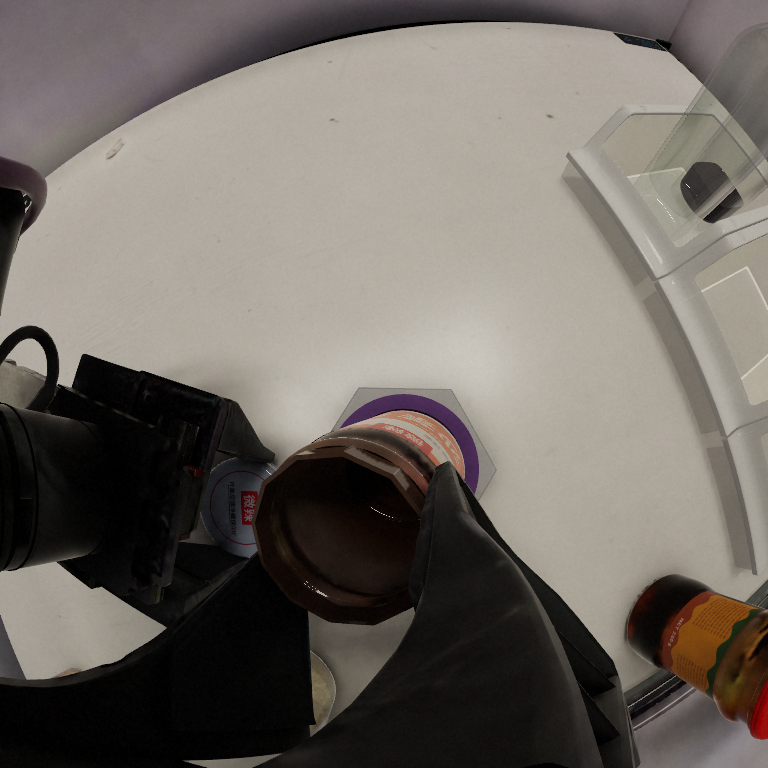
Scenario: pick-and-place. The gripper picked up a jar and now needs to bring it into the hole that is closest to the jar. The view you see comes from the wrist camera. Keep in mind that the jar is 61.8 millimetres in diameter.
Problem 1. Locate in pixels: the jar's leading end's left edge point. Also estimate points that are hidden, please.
x=351, y=466
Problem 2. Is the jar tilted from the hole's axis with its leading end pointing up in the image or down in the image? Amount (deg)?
up, 12.0 degrees
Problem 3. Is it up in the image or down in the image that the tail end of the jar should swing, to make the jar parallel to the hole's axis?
up
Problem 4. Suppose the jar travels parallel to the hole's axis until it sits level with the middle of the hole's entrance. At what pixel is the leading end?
x=404, y=469
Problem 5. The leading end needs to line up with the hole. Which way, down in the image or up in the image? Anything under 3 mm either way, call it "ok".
ok
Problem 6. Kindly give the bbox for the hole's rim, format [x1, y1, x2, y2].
[342, 408, 464, 529]
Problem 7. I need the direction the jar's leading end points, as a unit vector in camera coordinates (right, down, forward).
[0.25, -0.01, 0.97]
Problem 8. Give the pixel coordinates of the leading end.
x=404, y=469
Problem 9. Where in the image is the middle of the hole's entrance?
x=403, y=469
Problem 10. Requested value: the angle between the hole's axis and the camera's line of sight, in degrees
1.3 degrees
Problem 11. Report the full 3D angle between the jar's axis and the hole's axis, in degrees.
17.3 degrees
